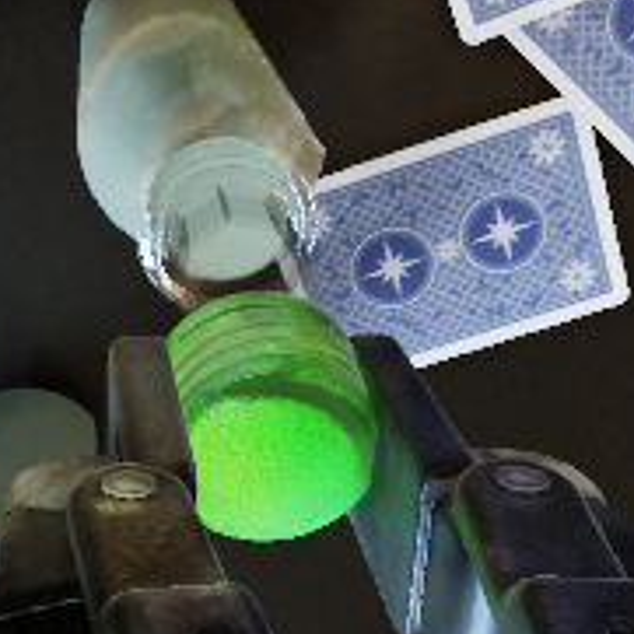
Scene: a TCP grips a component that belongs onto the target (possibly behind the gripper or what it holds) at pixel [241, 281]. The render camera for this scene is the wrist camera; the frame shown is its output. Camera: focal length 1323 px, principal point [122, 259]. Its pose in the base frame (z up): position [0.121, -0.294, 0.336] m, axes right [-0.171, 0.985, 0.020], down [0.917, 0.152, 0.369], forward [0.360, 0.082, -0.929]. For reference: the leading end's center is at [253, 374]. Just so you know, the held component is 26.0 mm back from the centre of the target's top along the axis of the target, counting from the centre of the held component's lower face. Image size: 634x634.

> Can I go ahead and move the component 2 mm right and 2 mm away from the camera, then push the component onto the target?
Not yet. That move goes the wrong way. Swing the component's back end 9 degrees towards the camera, pivoting on its leading end. Shift the component 2 mm right and 2 mm towards the camera. Then push it straight on.
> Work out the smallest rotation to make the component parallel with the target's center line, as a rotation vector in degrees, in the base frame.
[4, -9, 0]
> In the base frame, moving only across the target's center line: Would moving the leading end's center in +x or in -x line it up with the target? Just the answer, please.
-x
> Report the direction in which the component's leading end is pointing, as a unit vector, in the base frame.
[-0.15, -0.07, -0.99]
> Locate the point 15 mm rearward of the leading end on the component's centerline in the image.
[272, 449]
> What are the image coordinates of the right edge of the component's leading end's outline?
[353, 349]
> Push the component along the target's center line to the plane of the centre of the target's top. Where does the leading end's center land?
[233, 293]
